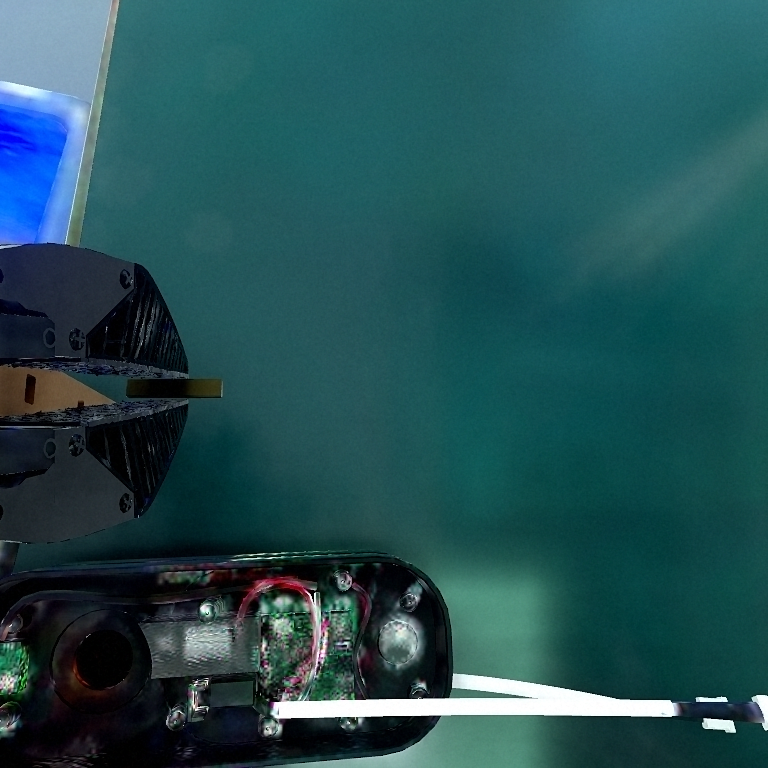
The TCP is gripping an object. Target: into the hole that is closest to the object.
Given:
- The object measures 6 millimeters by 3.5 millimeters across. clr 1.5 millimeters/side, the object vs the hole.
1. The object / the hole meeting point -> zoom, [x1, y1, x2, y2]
[0, 220, 270, 490]
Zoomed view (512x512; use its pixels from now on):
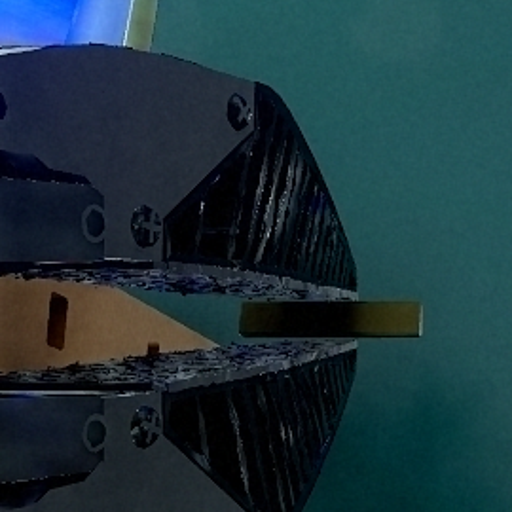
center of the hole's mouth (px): [57, 321]
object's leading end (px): [242, 319]
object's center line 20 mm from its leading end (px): [362, 319]
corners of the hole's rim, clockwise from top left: [51, 290], [68, 298], [63, 351], [45, 344]
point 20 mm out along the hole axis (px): [184, 321]
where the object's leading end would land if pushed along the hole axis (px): [66, 318]
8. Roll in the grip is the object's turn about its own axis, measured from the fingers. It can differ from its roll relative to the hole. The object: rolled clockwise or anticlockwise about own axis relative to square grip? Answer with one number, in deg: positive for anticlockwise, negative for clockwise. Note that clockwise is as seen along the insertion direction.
-12
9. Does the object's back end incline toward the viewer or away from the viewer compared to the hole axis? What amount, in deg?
0°
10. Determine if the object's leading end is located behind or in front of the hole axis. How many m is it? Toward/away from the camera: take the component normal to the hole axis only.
0.0033 m behind
